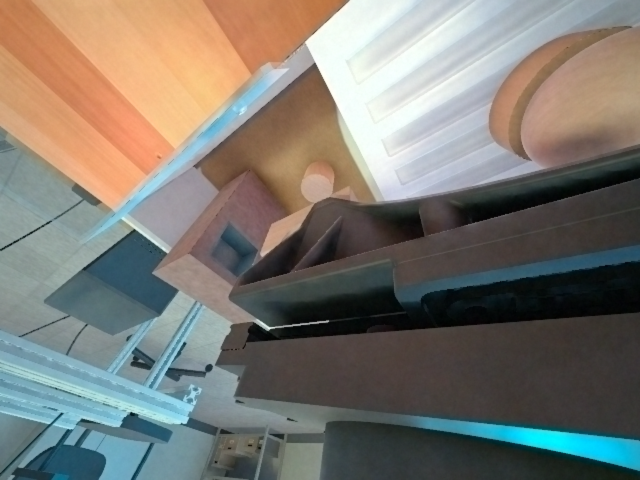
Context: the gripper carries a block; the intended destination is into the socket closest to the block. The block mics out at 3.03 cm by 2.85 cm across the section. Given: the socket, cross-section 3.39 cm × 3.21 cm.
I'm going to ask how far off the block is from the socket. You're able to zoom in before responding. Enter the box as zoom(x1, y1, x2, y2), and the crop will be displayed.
zoom(180, 190, 310, 320)
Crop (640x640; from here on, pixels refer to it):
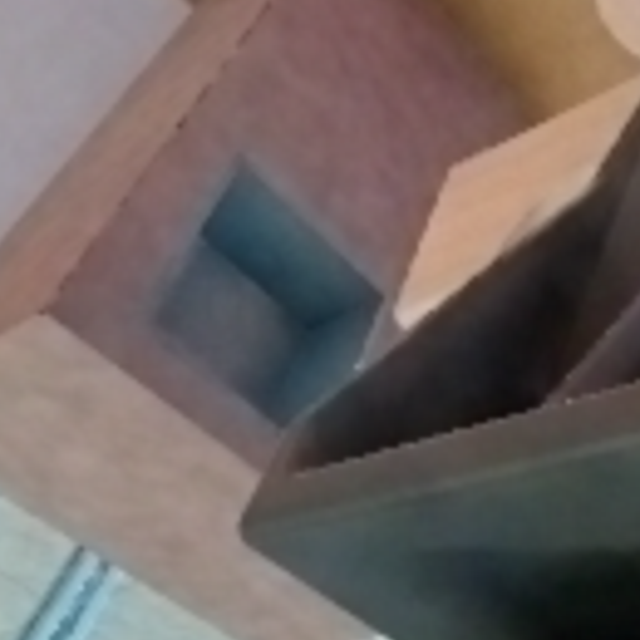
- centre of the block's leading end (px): (487, 305)
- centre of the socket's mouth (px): (279, 306)
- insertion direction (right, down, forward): [-0.85, 0.35, 0.39]
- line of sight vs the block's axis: 56.4°
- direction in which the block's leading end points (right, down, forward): [-0.85, 0.35, 0.38]
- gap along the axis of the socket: 32.0 mm
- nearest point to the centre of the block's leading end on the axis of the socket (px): (443, 229)
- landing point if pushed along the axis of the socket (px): (323, 374)

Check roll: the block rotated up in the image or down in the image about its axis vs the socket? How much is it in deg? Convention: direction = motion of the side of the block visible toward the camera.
up, 0.4°

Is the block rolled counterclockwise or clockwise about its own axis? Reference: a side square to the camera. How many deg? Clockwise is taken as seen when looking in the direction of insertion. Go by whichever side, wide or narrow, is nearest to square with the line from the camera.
counterclockwise, 34.1°
